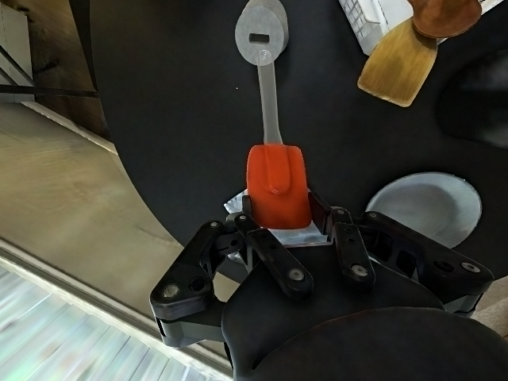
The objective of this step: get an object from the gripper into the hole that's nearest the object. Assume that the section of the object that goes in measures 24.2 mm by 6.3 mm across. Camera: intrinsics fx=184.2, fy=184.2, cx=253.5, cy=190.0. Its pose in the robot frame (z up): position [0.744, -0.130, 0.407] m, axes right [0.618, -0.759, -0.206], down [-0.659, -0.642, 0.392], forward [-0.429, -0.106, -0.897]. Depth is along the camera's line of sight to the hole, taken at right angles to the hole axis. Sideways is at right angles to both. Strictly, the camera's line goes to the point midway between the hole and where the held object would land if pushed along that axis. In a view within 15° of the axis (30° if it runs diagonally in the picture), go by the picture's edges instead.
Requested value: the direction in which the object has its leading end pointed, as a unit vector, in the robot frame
[0.40, 0.58, -0.72]
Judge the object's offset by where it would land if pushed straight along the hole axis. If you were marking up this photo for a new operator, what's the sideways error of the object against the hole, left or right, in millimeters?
Right, 11.5 mm
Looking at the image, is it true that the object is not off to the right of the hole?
No
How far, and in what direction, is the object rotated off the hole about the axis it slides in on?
5 degrees clockwise
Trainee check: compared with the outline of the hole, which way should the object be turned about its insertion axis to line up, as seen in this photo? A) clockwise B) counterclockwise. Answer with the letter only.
B
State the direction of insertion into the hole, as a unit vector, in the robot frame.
[0.47, 0.35, -0.81]
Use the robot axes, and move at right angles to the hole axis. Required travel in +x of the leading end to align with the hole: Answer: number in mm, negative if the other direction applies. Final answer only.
0.1
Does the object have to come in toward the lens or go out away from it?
in
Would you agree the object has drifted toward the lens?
No
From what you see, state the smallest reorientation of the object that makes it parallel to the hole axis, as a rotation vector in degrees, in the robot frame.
[-12, -1, -8]
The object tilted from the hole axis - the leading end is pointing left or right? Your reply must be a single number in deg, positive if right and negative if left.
-15
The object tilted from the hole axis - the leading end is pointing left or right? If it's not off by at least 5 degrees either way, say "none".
Left
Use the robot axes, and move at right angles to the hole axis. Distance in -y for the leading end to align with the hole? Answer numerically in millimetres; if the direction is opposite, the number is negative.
-11.0
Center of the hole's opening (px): (259, 39)
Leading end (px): (263, 50)
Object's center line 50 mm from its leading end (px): (266, 73)
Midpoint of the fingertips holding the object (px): (278, 202)
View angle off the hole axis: 23 degrees
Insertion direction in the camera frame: [0.19, -0.85, 0.48]
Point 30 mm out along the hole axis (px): (255, 49)
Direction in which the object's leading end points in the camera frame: [-0.05, -0.91, 0.41]
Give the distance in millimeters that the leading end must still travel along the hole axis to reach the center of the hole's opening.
Can't tell exactly at this size: probably 0 to 34 mm. A closer look would settle it.
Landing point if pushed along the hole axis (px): (265, 46)
